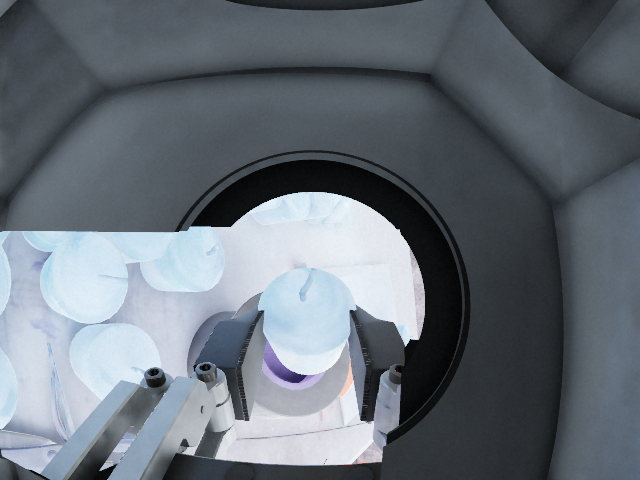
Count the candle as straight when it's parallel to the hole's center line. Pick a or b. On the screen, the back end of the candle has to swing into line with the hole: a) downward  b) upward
a
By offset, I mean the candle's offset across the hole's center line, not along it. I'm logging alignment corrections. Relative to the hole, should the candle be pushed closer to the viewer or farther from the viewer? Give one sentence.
It should be pushed closer to the viewer.
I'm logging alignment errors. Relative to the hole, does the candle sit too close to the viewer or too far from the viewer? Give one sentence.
It sits too far from the viewer.
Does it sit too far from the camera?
Yes.
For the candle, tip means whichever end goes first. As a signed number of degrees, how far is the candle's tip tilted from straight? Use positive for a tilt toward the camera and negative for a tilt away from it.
-22°
